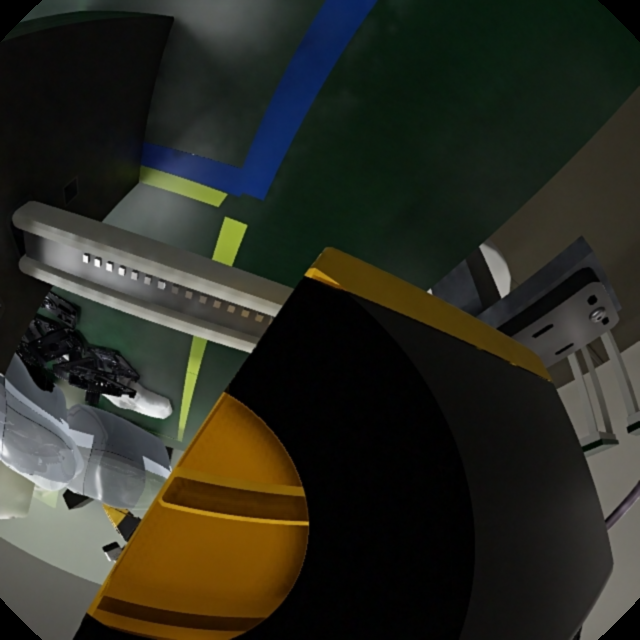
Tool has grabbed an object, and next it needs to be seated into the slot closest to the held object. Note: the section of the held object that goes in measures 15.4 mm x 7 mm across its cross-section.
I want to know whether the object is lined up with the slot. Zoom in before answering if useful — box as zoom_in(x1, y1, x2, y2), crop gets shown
zoom_in(0, 100, 310, 410)
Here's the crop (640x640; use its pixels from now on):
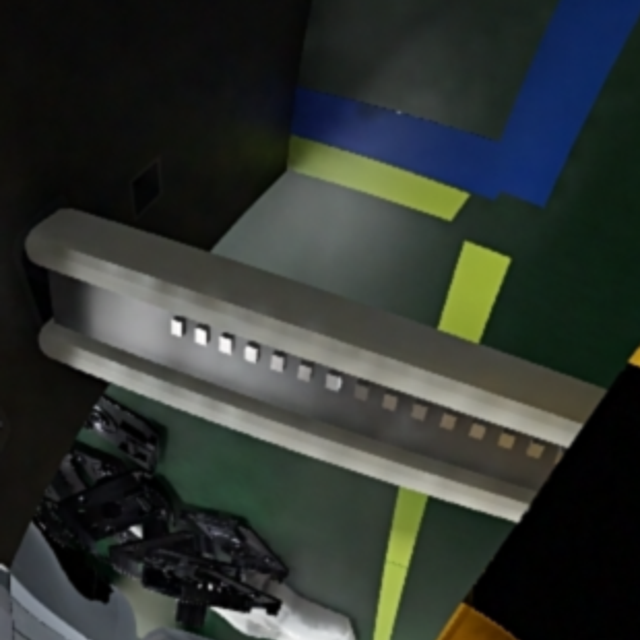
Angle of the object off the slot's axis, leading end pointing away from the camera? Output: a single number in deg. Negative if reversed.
-1
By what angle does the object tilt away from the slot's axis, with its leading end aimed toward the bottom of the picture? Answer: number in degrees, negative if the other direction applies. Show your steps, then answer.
Leading end at x=47, y=280
50 mm back along its center line: x=462, y=425
If it were straight, that would be at x=459, y=433
The difference has a component of 8.5 px toward the top of the picture
At about 10.75 px/mm, that's 8.5 / 10.75 = 0.8 mm
Its rear end leans asin(0.8 / 50) = 1° that way, so its leading end points toward the bottom of the picture
Answer: 1
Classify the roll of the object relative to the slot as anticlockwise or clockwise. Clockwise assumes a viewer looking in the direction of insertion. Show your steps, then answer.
Across its leading end, its midline runs from x=41, y=215 to x=55, y=338
Matched to the slot, that would run from x=31, y=224 to x=63, y=329
So it's rolled about 12° clockwise
Answer: clockwise
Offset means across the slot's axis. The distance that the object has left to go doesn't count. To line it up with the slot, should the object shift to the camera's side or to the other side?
the other side
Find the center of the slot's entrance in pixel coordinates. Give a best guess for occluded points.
x=56, y=281
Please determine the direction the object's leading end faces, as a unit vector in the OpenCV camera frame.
[-0.89, -0.30, -0.35]
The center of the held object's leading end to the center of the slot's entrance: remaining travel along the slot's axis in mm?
2.8 mm
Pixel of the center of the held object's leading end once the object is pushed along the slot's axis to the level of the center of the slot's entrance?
x=31, y=274
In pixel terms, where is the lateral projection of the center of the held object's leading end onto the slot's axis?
x=71, y=287
